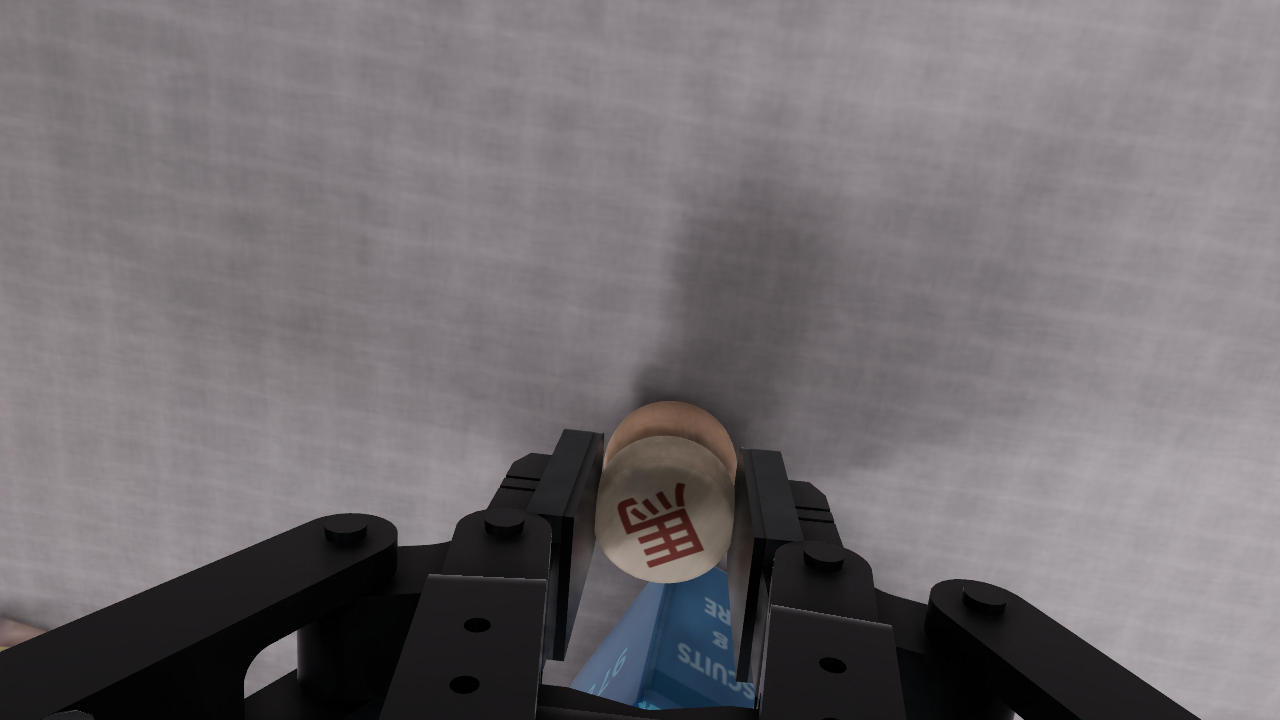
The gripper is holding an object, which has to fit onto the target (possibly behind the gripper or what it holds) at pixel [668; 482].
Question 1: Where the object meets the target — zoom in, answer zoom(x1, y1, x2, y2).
zoom(570, 330, 790, 550)
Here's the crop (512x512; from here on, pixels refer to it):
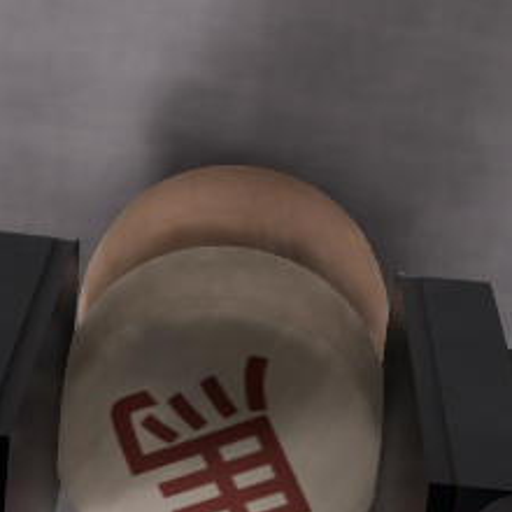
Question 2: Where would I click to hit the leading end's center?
(224, 382)
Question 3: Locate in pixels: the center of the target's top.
(229, 355)
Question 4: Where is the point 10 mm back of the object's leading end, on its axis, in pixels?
(217, 451)
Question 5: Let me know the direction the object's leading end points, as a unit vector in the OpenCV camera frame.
[0.08, -0.36, 0.93]
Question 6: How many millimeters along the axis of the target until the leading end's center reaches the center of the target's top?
5 mm
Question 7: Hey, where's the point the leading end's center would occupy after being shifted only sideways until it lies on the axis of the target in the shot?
(226, 388)
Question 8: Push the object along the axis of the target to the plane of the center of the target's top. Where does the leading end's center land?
(228, 349)
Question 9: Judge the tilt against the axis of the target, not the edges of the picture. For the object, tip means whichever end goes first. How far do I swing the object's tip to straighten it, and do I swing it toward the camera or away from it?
2°, toward the camera
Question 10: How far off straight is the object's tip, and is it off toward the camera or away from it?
2°, away from the camera
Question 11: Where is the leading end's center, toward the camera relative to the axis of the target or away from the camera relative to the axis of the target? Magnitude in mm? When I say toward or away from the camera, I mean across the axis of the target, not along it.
toward, 1 mm
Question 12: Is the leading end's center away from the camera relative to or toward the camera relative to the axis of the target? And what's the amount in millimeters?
toward, 1 mm
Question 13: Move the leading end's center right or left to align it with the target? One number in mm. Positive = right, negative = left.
0
